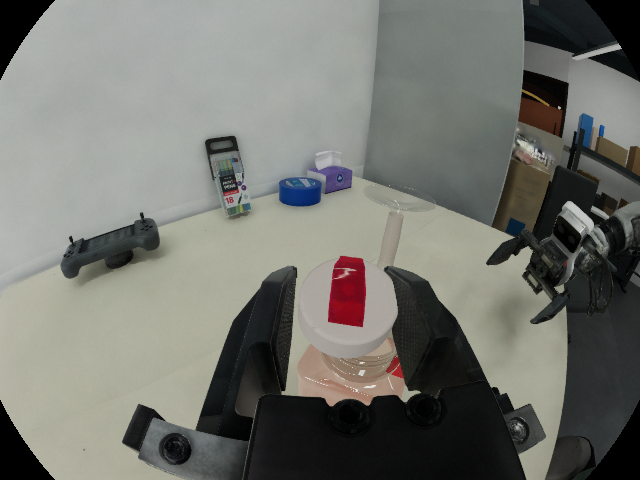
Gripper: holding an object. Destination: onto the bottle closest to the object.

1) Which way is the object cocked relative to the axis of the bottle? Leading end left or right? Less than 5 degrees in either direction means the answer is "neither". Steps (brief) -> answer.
Leading end at (346, 312)
10 mm back along its center line: (349, 301)
If it were straight, that would be at (349, 295)
The difference has a component of 1.3 px right
At about 2.57 px/mm, that's 1.3 / 2.57 = 0.5 mm
Its tail end leans asin(0.5 / 10) = 3° that way, so its leading end points left
Answer: neither

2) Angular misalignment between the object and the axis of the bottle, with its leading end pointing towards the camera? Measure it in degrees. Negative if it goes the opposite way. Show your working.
Leading end at (346, 312)
10 mm back along its center line: (349, 301)
If it were straight, that would be at (349, 295)
The difference has a component of 5.1 px closer to the camera
At about 1.74 px/mm, that's 5.1 / 1.74 = 2.9 mm
Its tail end leans asin(2.9 / 10) = 17° that way, so its leading end points farther from the camera
Answer: -17
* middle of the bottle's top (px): (367, 325)
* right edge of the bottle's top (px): (406, 332)
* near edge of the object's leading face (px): (333, 357)
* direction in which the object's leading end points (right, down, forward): [-0.02, 0.68, 0.73]
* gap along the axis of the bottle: 7.7 mm
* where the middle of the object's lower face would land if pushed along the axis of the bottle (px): (344, 324)
